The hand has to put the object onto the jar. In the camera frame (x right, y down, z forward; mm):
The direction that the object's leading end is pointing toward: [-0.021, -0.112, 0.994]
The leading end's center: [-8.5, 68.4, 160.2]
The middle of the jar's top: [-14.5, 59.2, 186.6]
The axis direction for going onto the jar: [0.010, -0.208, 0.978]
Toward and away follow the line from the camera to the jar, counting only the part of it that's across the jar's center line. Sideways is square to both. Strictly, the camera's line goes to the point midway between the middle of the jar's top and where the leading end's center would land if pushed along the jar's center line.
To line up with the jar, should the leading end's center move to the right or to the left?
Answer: left
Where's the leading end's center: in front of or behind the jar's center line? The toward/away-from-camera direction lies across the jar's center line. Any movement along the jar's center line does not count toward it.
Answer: behind
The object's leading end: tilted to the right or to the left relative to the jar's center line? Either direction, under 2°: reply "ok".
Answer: ok
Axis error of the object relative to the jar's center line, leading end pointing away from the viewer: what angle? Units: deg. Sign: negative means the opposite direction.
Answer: 6
